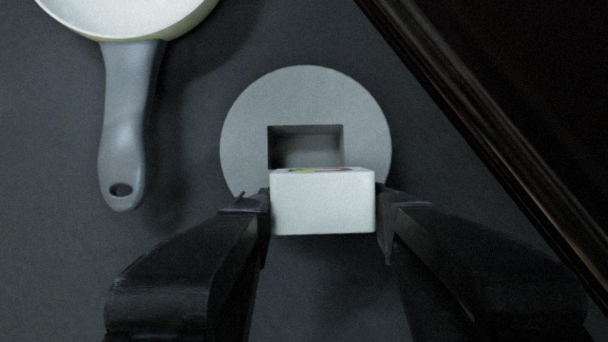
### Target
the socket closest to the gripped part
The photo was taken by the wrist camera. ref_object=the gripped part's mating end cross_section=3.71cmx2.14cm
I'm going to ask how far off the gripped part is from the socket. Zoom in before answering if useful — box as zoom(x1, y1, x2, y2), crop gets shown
zoom(170, 72, 440, 342)
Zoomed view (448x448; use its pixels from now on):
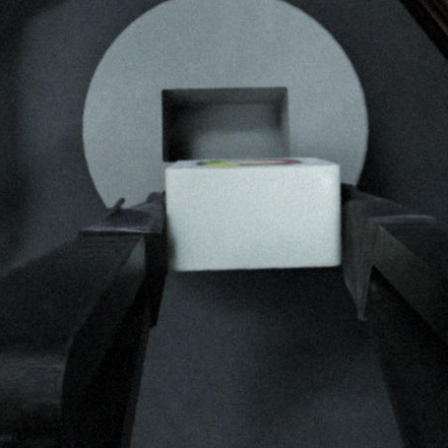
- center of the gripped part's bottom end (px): (247, 197)
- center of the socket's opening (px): (225, 124)
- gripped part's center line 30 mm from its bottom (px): (254, 213)
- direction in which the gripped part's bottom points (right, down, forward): [-0.01, -0.06, 1.00]
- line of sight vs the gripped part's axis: 7°
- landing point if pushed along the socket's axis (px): (244, 202)
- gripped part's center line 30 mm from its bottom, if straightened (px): (253, 186)
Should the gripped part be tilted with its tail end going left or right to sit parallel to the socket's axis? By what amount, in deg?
0°
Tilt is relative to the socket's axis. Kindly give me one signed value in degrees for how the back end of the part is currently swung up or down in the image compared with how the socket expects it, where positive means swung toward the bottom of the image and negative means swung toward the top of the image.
+11°
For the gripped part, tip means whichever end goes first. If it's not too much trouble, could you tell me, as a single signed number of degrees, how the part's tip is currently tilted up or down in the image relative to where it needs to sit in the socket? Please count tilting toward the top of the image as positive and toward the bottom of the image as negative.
+11°
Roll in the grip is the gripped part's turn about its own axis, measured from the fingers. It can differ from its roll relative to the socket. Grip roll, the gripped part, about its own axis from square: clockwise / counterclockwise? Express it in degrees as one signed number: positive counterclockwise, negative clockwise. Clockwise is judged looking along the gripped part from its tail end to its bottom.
1
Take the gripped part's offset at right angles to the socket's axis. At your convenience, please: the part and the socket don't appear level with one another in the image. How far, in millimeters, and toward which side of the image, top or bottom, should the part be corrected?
Toward the top, 23.6 mm
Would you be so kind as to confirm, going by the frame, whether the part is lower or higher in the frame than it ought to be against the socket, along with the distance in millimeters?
Lower, 23.6 mm
